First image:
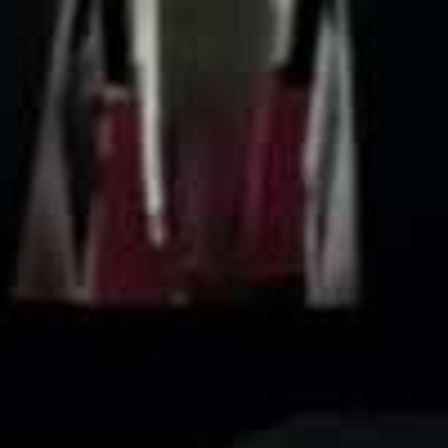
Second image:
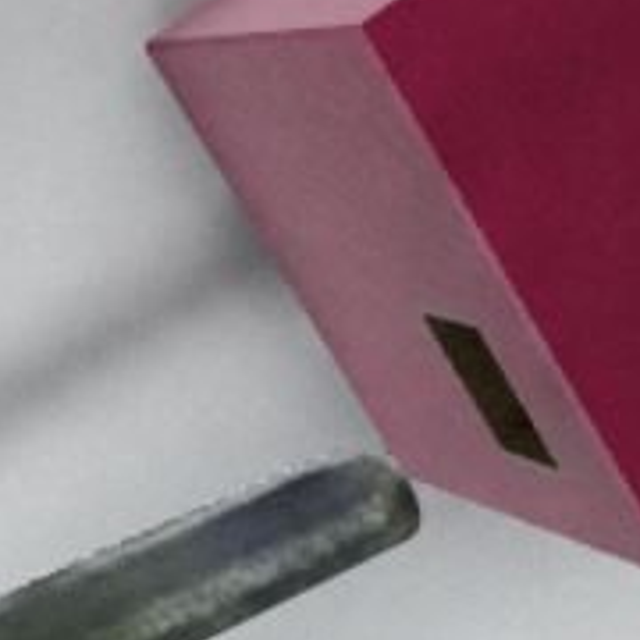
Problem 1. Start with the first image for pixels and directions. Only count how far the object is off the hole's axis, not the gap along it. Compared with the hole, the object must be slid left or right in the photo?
Right

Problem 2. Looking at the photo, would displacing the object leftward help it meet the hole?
No

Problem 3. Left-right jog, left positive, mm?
-3.4 mm

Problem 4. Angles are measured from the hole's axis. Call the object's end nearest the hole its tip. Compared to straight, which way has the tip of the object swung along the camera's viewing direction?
Toward the camera

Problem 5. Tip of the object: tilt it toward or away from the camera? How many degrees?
Away, 3°

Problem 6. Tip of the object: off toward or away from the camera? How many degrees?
Toward, 3°

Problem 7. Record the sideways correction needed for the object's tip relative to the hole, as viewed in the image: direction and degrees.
Right, 9°

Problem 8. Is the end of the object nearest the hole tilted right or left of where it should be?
left

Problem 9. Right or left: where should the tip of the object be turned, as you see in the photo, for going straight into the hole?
right

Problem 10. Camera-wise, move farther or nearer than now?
Nearer

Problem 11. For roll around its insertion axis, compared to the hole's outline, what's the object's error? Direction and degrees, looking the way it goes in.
Counterclockwise 26°

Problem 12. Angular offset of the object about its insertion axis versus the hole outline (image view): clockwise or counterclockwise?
counterclockwise
